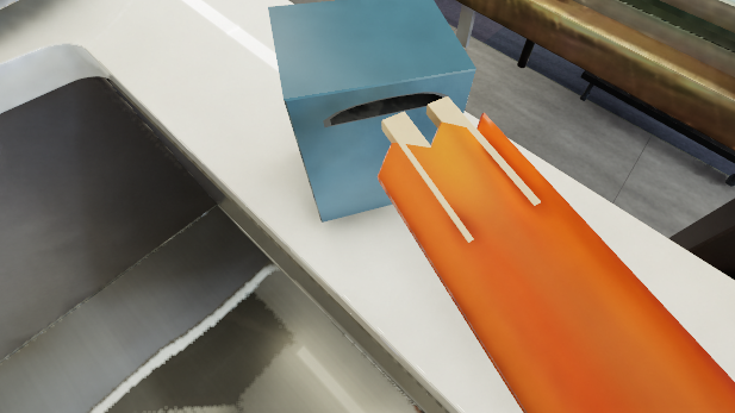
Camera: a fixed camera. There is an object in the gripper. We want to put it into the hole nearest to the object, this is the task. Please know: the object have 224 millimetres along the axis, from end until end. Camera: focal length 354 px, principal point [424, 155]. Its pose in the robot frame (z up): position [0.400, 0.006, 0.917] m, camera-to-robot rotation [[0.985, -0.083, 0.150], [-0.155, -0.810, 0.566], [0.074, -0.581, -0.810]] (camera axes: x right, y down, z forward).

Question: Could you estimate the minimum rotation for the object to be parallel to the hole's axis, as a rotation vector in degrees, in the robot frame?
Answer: [0, 0, -12]
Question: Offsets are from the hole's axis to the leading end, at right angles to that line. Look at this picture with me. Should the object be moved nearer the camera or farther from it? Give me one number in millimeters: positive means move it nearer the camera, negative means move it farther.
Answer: -7.7 mm
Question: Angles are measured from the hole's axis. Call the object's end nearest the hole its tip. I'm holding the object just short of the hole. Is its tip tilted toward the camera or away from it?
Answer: Toward the camera.
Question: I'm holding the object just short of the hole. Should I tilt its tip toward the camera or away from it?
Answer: Away from the camera.
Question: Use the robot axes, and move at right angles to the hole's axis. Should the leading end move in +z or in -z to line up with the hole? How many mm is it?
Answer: -z, 8.7 mm
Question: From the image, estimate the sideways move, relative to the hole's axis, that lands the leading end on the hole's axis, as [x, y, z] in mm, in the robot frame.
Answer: [-2.3, -0.4, -8.7]
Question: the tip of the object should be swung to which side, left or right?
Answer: right
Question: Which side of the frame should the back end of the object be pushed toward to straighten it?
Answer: Left
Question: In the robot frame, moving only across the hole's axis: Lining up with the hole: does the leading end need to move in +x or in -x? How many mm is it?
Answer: -x, 2.3 mm
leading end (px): [415, 112]
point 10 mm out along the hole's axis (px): [401, 138]
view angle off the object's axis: 56°
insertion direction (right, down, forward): [-0.33, -0.78, 0.53]
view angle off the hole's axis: 48°
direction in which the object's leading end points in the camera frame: [-0.53, -0.71, 0.47]
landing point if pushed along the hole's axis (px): [399, 75]
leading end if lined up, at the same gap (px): [402, 141]
